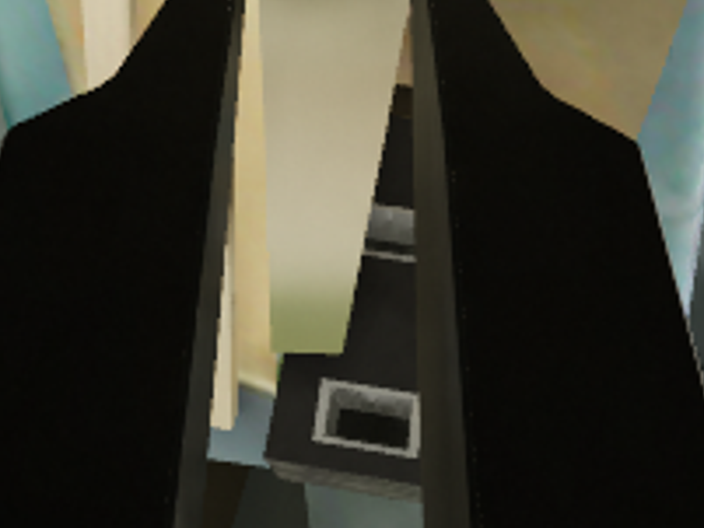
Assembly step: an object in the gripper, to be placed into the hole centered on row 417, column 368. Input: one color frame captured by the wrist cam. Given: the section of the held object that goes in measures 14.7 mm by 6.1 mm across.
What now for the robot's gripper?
Tilt the object's back end 7 deg to the left, pivoting on its leading end. Twist it 9 deg clockwise, as seen from its back end. Move the object 12.4 mm to the right and 12.8 mm toward the bottom of the picture. Then push it straight in.
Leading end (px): (306, 337)
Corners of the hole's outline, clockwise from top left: (330, 386), (414, 400), (407, 450), (322, 435)
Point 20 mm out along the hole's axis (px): (362, 398)
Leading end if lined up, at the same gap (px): (365, 407)
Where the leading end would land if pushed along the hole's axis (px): (311, 349)
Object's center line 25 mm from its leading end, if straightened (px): (293, 305)
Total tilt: 7 deg
